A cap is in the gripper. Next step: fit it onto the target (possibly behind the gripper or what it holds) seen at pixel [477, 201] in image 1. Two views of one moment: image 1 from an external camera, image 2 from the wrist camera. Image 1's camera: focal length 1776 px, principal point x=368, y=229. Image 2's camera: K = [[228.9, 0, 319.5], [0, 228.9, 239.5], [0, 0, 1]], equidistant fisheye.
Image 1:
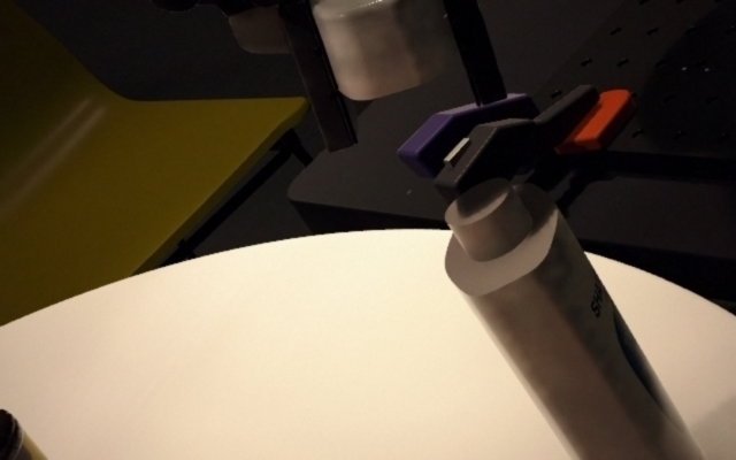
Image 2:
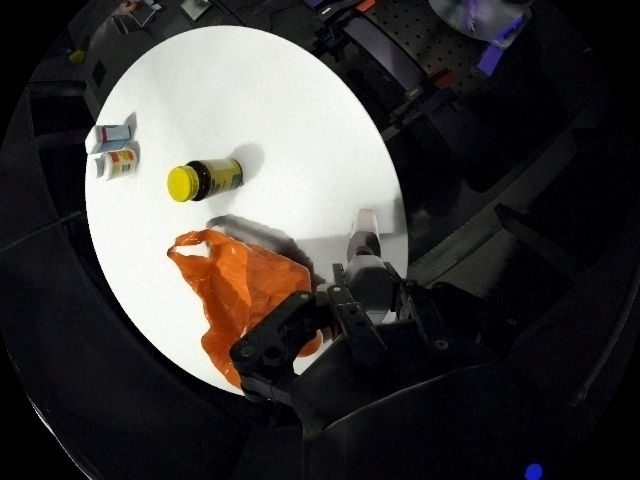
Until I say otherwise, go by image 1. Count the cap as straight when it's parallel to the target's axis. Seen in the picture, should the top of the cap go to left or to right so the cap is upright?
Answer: left
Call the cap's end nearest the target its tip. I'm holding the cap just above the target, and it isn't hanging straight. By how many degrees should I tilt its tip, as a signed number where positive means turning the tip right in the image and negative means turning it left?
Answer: 14°
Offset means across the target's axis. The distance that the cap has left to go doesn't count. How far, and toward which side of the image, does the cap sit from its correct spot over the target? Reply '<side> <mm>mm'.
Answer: right 2mm
